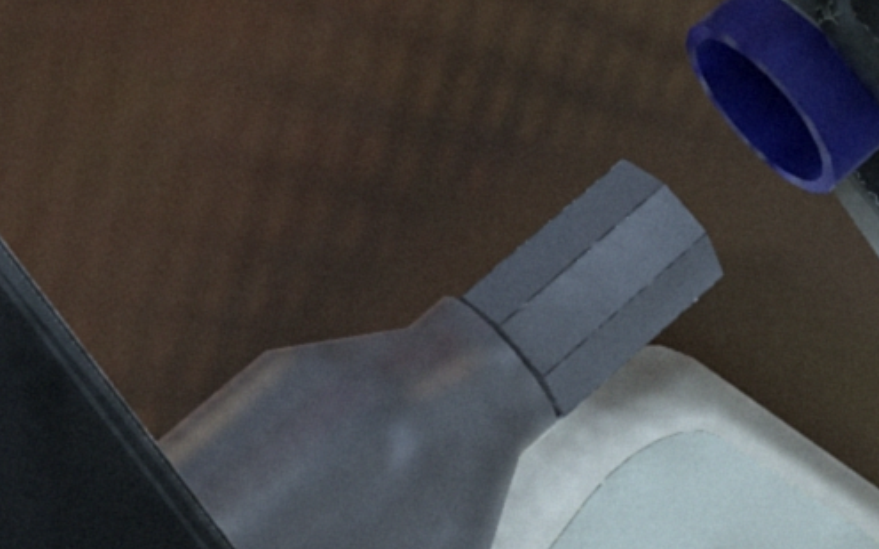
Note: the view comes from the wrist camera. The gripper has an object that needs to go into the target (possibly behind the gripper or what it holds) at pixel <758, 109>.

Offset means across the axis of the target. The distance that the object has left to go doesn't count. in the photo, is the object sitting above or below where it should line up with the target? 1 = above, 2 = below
2
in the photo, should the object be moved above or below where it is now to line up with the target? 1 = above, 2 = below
1
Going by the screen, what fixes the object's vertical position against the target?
Bring it higher
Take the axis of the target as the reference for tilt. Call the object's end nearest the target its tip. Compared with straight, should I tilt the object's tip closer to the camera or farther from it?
Closer to the camera.
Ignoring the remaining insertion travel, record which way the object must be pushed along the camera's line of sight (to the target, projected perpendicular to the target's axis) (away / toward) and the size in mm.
Toward, 4.9 mm
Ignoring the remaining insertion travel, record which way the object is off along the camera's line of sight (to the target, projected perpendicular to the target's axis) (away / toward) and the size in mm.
Away, 4.9 mm
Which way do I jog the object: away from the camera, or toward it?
toward
